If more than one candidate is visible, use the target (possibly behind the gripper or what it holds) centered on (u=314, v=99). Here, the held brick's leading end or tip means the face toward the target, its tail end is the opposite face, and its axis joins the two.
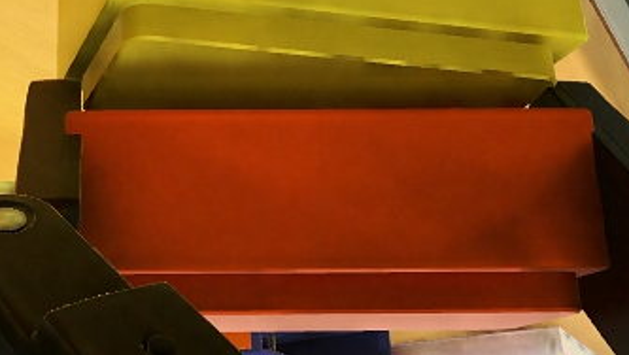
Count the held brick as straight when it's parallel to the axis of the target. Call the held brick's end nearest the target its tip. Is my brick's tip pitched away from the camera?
No.
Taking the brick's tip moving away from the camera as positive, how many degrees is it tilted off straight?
-7.3°
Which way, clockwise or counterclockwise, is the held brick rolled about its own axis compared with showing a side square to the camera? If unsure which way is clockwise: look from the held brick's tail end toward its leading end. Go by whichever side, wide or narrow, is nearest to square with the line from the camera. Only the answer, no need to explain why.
clockwise
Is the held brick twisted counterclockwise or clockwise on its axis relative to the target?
counterclockwise
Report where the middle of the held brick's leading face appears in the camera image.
(304, 138)
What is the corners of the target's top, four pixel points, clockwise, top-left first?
(127, 35), (570, 80), (464, 150), (76, 116)
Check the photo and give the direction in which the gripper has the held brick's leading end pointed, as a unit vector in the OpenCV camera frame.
[-0.01, -0.94, 0.33]
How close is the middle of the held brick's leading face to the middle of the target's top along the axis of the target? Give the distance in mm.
5 mm
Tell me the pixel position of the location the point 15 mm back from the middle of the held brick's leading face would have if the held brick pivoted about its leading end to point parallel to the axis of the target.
(314, 249)
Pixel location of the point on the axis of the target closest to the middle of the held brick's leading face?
(317, 132)
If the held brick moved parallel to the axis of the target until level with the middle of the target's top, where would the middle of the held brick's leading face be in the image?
(301, 105)
